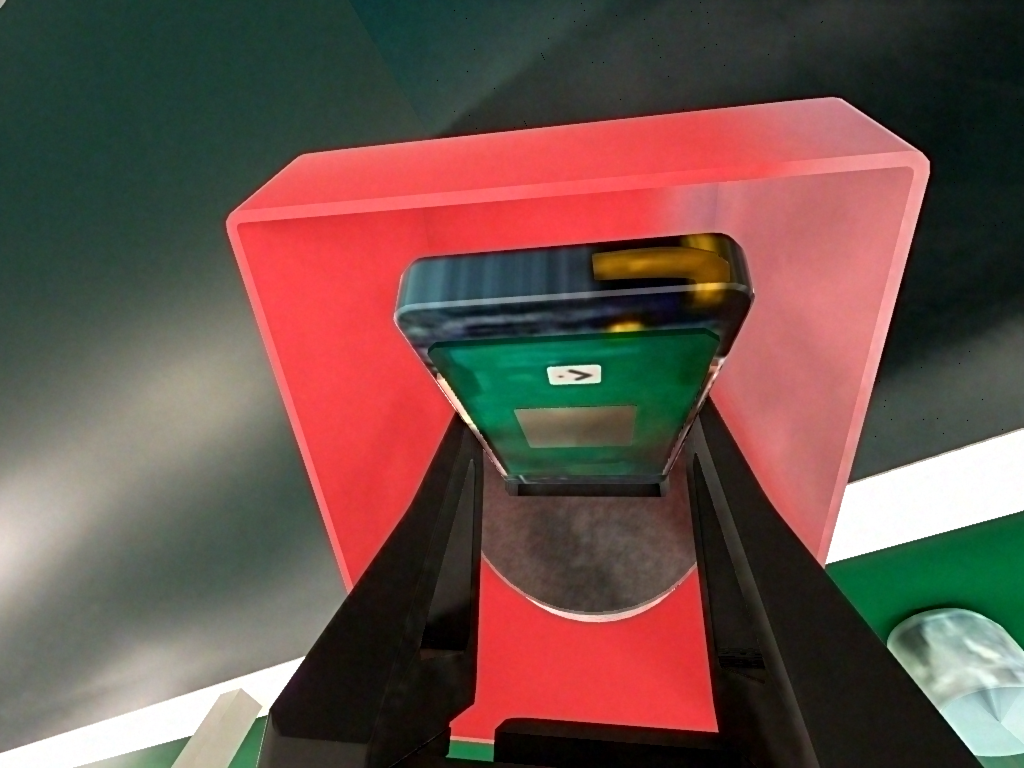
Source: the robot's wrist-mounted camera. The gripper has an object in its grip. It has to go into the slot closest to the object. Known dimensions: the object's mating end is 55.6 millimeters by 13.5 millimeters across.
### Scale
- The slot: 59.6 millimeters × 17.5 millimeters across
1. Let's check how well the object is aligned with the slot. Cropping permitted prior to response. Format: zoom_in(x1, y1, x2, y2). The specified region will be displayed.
zoom_in(240, 60, 790, 610)
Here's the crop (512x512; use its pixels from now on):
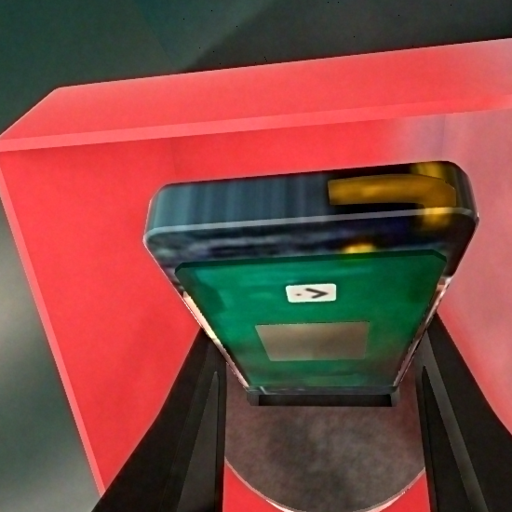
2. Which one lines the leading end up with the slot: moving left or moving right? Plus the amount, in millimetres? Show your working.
Leading end at (319, 381), slot at (320, 384)
Gap along the axis ≈ 6.0 mm
Pushed straight in, it lands at (320, 386)
Its miss has a component of 0.7 px left
Scale that way ≈ 2.53 px/mm
Offset = 0.7 / 2.53 = 0.3 mm
=> Right, 0.3 mm
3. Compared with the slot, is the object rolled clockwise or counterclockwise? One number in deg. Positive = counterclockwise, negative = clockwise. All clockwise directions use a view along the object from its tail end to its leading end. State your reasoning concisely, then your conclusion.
Across its leading end, its midline runs from (253, 381) to (389, 380)
Matched to the slot, that would run from (253, 381) to (389, 380)
So it's rolled about 0°
=> 0
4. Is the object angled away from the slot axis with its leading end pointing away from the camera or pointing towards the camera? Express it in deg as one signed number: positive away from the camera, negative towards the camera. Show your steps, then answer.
If it were straight, the object would be seen about 19° from end-on
It's seen about 16° from end-on
Its tail end leans 19 - 16 = 3° towards the camera, so its leading end points away from the camera
=> 3
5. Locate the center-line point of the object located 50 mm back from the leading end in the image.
(314, 333)
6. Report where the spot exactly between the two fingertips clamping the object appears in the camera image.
(313, 319)
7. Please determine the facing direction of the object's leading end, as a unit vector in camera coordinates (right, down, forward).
[0.16, 0.43, 0.89]
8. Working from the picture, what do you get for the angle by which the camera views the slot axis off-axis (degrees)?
19 degrees
